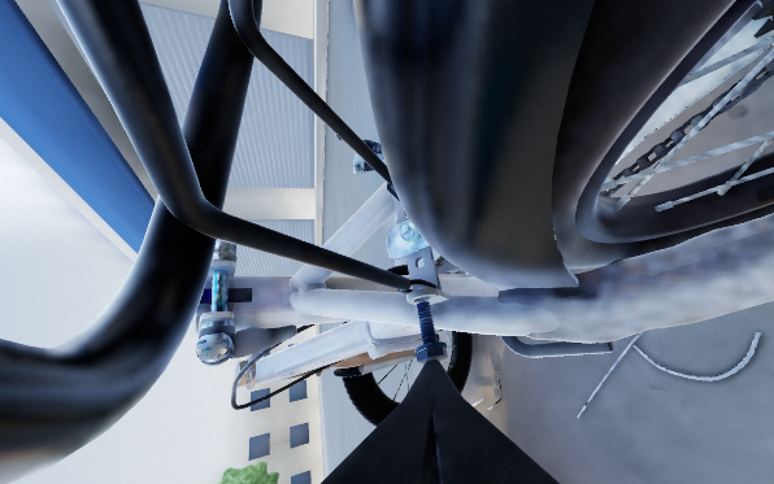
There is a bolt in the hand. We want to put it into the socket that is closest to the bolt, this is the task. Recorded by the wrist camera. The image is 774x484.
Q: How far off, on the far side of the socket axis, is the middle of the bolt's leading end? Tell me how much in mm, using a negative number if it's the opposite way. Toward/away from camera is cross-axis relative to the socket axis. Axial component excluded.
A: 0
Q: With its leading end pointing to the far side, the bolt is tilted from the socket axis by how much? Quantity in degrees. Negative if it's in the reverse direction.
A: +8.1
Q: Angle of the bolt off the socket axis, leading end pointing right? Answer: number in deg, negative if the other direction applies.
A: +1.0
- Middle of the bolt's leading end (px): (422, 304)
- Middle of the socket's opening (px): (422, 299)
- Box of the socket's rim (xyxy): [413, 296, 431, 301]
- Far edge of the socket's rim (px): (422, 301)
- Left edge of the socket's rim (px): (413, 300)
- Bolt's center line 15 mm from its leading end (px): (429, 341)
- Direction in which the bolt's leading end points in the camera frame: [-0.19, -0.83, 0.53]
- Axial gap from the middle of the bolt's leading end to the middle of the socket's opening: 2 mm
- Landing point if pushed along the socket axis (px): (421, 298)
